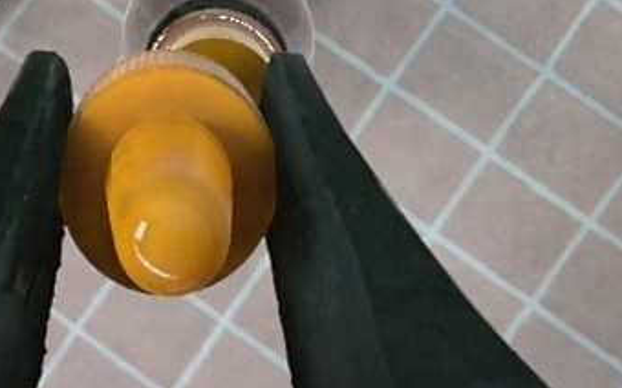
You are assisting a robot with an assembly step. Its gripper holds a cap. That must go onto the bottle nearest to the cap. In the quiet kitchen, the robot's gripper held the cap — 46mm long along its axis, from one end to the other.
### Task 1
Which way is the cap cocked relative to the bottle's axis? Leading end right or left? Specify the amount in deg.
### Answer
4° left

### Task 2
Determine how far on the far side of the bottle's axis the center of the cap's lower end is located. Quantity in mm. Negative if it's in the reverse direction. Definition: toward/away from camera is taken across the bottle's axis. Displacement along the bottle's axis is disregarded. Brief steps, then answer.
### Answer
Leading end at [166, 149], bottle at [215, 104]
Gap along the axis ≈ 20.4 mm
Pushed straight on, it lands at [175, 113]
Its miss has a component of 15.6 px to the far side
Scale that way ≈ 5.26 px/mm
Offset = 15.6 / 5.26 = 3.0 mm
Answer: 3.0

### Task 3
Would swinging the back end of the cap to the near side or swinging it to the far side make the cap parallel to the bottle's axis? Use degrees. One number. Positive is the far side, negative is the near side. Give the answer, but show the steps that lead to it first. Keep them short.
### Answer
Leading end at [166, 149]
30 mm back along its center line: [169, 202]
If it were straight, that would be at [145, 233]
The difference has a component of 33.5 px to the near side
At about 8.58 px/mm, that's 33.5 / 8.58 = 3.9 mm
Its back end leans asin(3.9 / 30) = 7° that way, so its leading end points to the far side
Answer: 7

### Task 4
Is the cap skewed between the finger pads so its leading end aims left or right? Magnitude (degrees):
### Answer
1° right

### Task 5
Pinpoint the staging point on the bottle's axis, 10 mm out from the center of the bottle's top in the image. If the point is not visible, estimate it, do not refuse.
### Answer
[214, 119]

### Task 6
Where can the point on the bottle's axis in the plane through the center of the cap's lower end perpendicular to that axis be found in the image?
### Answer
[213, 138]
